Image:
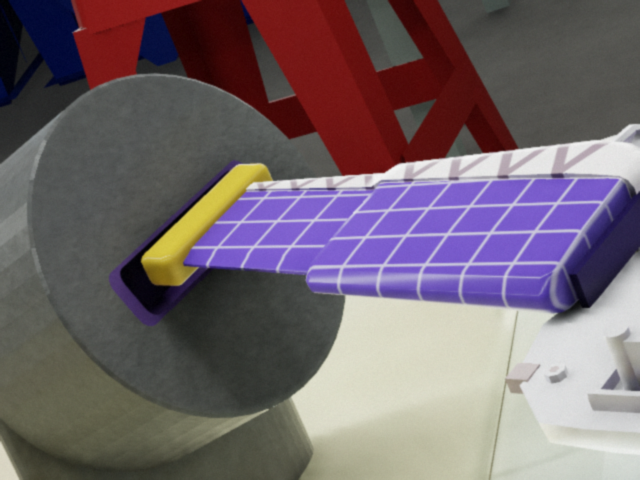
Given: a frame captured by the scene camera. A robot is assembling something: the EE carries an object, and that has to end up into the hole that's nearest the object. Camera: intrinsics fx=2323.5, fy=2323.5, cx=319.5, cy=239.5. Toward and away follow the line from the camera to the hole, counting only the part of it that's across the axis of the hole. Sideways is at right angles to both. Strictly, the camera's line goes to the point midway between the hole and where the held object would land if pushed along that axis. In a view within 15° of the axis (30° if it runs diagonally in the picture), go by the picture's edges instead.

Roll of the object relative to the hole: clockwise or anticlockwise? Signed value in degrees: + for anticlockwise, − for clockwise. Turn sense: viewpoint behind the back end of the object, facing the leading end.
1

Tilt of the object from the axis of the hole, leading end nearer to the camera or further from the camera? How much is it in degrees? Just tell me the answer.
Nearer, 3°

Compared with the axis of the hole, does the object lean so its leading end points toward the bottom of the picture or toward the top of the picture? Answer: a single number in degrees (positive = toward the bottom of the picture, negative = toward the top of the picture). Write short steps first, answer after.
Leading end at (194, 223)
50 mm back along its center line: (360, 222)
If it were straight, that would be at (309, 142)
The difference has a component of 95.3 px toward the bottom of the picture
At about 4.62 px/mm, that's 95.3 / 4.62 = 20.6 mm
Its back end leans asin(20.6 / 50) = 24° that way, so its leading end points toward the top of the picture
Answer: -24

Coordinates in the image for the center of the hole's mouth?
(194, 241)

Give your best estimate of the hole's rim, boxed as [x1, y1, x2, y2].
[115, 166, 268, 319]

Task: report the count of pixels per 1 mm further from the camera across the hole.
3.4

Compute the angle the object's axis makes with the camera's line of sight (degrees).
46°

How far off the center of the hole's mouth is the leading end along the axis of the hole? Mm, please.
2.6 mm

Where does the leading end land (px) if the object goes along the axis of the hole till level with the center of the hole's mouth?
(188, 227)
